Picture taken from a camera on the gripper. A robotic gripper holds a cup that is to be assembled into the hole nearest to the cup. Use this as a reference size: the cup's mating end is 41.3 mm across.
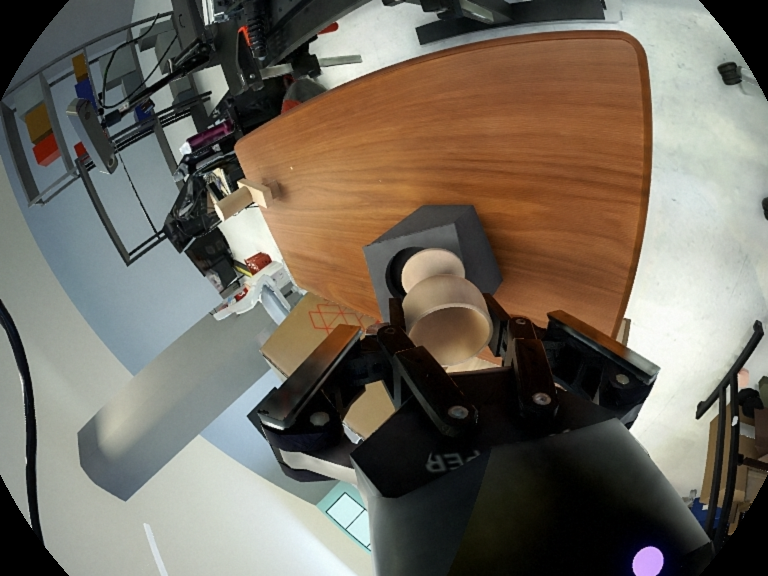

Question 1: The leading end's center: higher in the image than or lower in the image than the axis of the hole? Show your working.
Leading end at (432, 274), hole at (415, 277)
Gap along the axis ≈ 17.9 mm
Pushed straight in, it lands at (433, 270)
Its miss has a component of 7.8 px up in the image
Scale that way ≈ 1.38 px/mm
Offset = 7.8 / 1.38 = 5.7 mm
So: higher
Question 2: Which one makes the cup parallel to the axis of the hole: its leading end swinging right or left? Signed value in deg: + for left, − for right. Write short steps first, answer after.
Leading end at (432, 274)
50 mm back along its center line: (446, 328)
If it were straight, that would be at (430, 292)
The difference has a component of 18.1 px right
At about 1.98 px/mm, that's 18.1 / 1.98 = 9.1 mm
Its tail end leans asin(9.1 / 50) = 10° that way, so its leading end points left
So: -10
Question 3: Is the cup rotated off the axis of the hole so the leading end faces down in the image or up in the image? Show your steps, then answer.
Leading end at (432, 274)
50 mm back along its center line: (446, 328)
If it were straight, that would be at (430, 292)
The difference has a component of 37.9 px down in the image
At about 1.9 px/mm, that's 37.9 / 1.9 = 19.9 mm
Its tail end leans asin(19.9 / 50) = 23° that way, so its leading end points up in the image
So: up
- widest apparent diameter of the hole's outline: 62 px
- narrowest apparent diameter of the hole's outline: 60 px
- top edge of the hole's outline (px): (416, 246)
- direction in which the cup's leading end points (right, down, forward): [-0.02, -0.59, 0.80]
